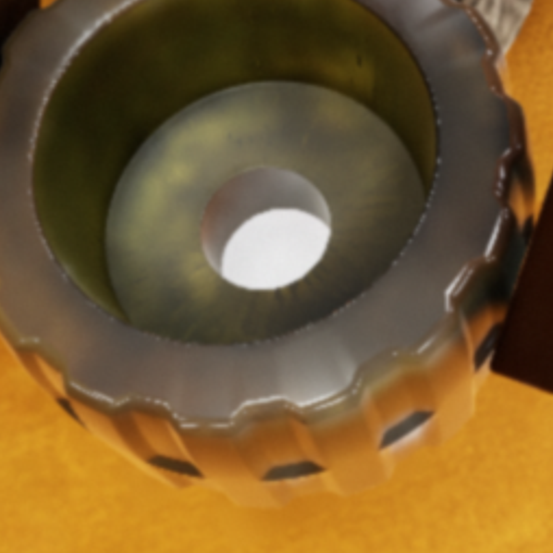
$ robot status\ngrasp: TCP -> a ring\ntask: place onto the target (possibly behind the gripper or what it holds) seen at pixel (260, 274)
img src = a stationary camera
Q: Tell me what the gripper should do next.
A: Swing the ring's upper end 11 deg to the right, pivoting on its bottom. Move the ring 3 mm to the left and 2 mm further from the camera. Then push it straight on.
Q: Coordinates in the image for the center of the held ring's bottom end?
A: (282, 267)
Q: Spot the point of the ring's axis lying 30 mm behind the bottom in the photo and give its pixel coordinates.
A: (234, 155)
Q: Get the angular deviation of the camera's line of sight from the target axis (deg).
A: 22 deg
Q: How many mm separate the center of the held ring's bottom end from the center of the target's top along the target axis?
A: 8 mm
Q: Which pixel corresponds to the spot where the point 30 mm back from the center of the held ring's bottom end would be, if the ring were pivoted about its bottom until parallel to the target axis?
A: (292, 153)
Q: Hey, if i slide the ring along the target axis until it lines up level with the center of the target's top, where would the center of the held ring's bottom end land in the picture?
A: (280, 289)
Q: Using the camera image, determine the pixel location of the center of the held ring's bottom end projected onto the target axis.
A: (261, 251)
